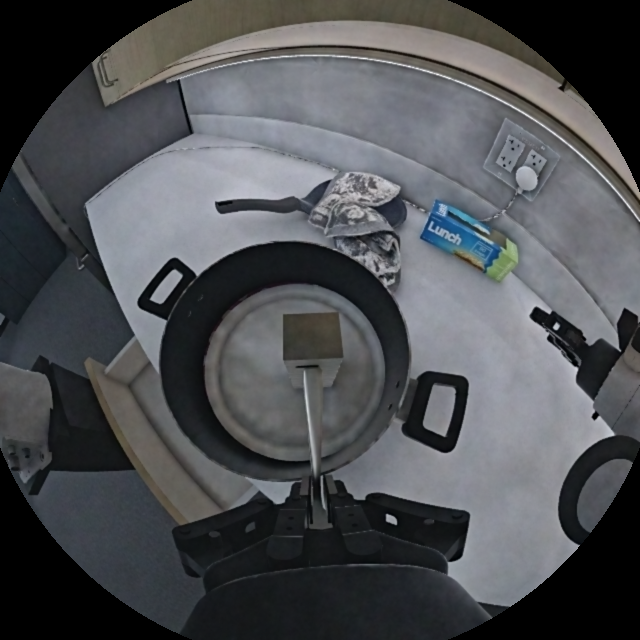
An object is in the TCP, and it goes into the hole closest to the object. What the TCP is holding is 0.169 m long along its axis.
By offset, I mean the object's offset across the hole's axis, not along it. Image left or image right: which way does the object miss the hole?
Image right
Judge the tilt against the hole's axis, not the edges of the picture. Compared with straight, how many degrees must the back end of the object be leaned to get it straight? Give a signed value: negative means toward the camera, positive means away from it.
-8°
